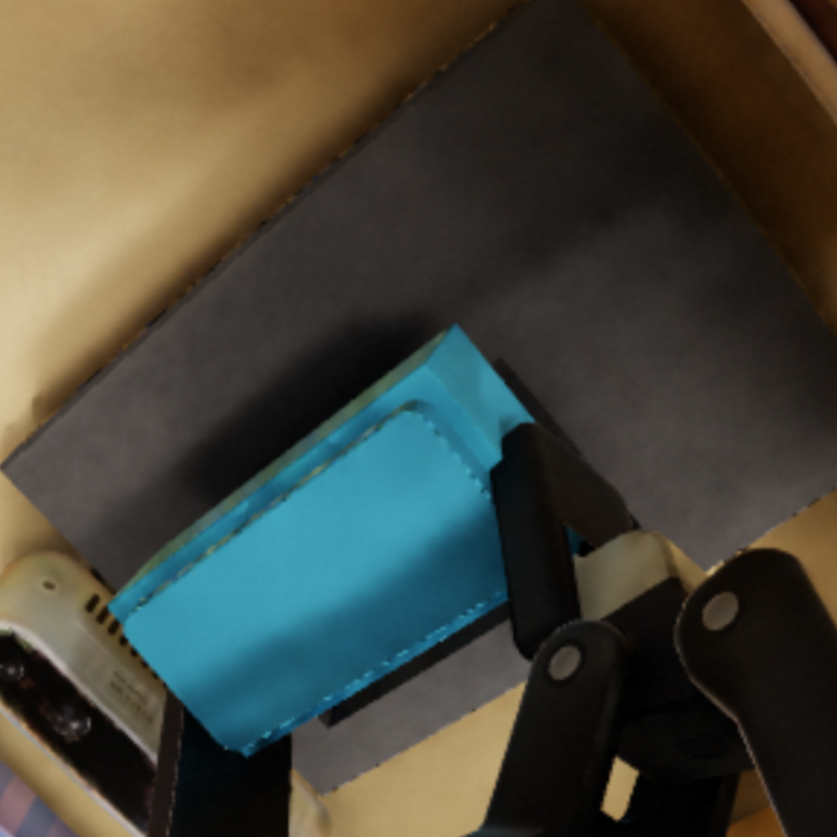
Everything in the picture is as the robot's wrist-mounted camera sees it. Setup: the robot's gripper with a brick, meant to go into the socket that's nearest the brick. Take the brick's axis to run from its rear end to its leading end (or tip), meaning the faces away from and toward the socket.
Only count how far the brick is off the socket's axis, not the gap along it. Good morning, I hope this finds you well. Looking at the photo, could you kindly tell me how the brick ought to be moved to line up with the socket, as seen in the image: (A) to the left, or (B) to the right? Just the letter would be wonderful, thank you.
B
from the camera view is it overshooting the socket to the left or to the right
to the left
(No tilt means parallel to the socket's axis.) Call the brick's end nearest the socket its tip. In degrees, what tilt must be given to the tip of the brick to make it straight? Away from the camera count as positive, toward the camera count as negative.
-2°
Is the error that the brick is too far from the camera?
No
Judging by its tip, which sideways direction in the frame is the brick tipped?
Right
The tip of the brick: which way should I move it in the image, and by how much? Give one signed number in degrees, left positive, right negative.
6°
